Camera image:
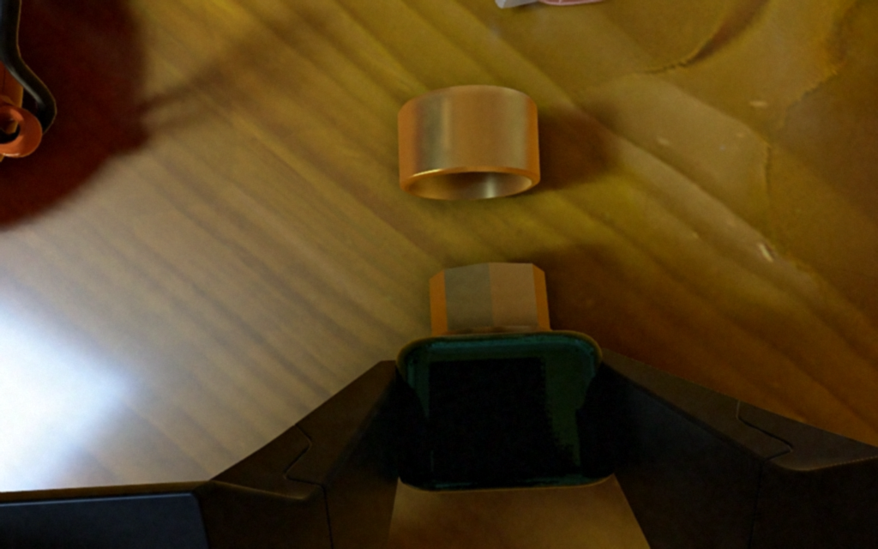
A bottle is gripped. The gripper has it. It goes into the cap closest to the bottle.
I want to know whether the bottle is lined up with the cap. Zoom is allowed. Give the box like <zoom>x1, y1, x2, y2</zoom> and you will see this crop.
<zoom>180, 9, 720, 549</zoom>
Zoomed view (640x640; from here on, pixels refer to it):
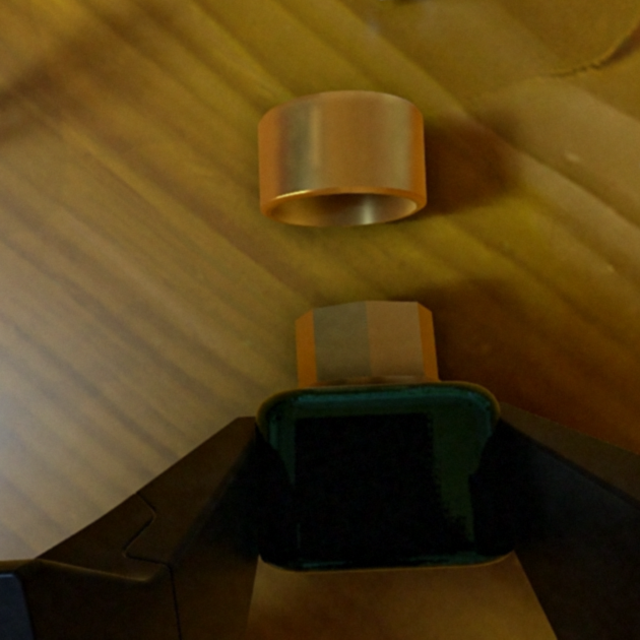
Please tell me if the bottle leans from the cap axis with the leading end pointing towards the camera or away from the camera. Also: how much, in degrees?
away, 11°
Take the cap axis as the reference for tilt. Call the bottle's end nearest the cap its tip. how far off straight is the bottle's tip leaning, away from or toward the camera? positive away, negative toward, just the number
+11°
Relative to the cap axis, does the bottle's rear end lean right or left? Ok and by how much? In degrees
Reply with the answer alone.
right, 1°
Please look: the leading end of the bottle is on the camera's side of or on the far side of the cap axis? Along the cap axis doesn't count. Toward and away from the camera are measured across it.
far side
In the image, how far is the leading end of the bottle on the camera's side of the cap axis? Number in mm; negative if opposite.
-2.9
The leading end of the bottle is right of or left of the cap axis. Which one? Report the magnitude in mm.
right, 3.0 mm
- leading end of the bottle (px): (362, 314)
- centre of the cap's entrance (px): (342, 211)
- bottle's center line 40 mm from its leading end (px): (377, 540)
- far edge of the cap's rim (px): (344, 225)
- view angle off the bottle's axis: 76°
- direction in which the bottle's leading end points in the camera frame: [-0.04, -0.97, 0.24]
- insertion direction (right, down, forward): [-0.03, -1.00, 0.05]
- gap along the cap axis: 19.1 mm
